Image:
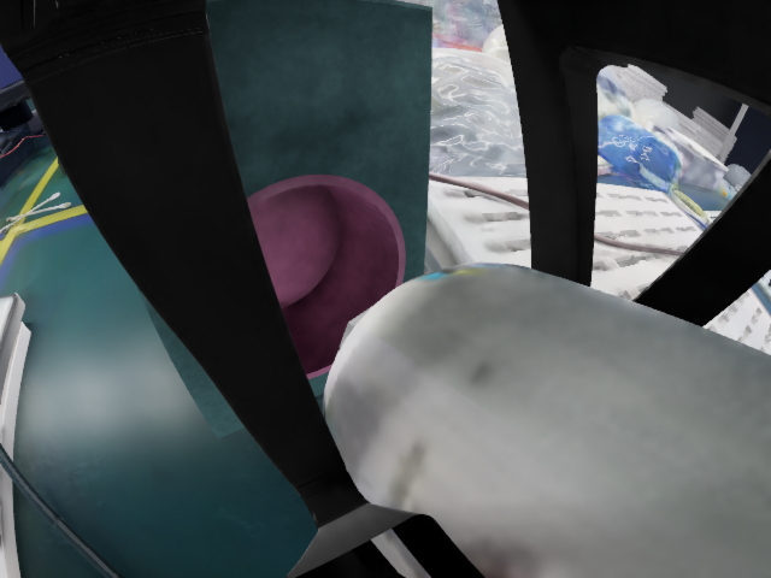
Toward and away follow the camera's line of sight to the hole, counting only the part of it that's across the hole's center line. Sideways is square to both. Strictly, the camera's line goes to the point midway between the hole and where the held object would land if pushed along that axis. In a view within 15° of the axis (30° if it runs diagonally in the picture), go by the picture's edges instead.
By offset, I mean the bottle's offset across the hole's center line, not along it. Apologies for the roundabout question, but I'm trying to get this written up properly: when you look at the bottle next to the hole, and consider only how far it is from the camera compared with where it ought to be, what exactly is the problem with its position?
It's too far from the camera
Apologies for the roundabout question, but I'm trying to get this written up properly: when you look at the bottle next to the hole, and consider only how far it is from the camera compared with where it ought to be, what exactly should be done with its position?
Move it closer to the camera
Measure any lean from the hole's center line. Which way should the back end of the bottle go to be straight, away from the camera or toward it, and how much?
Away from the camera, 9.3 degrees.
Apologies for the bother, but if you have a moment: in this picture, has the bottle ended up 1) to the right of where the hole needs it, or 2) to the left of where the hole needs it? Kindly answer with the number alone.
1
